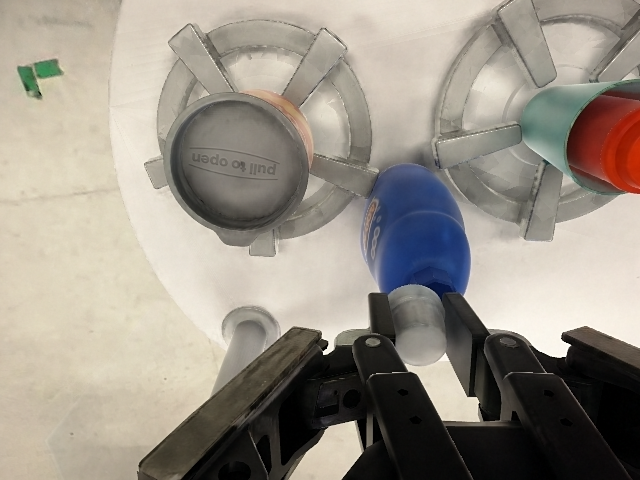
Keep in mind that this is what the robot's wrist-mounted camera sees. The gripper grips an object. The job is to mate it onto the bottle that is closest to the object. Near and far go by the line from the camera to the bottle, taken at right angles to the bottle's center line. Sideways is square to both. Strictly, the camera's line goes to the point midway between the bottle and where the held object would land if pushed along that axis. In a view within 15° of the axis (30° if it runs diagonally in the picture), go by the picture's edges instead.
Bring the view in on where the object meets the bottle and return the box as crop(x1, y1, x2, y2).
crop(320, 200, 480, 360)
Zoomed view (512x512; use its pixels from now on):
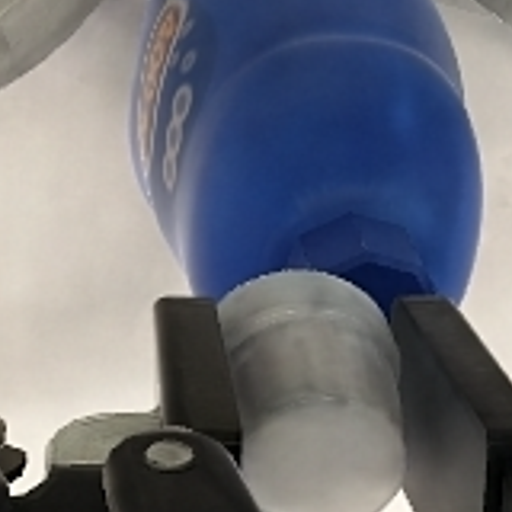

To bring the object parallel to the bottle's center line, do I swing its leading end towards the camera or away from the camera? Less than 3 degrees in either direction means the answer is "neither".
neither

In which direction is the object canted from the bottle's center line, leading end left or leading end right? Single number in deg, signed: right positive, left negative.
0
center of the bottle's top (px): [368, 318]
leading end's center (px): [292, 354]
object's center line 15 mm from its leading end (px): [311, 423]
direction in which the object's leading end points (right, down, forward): [0.05, -0.38, 0.92]
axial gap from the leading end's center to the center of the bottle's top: 5 mm
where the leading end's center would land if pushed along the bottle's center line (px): [287, 333]
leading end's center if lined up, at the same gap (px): [376, 338]
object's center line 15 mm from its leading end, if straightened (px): [312, 422]
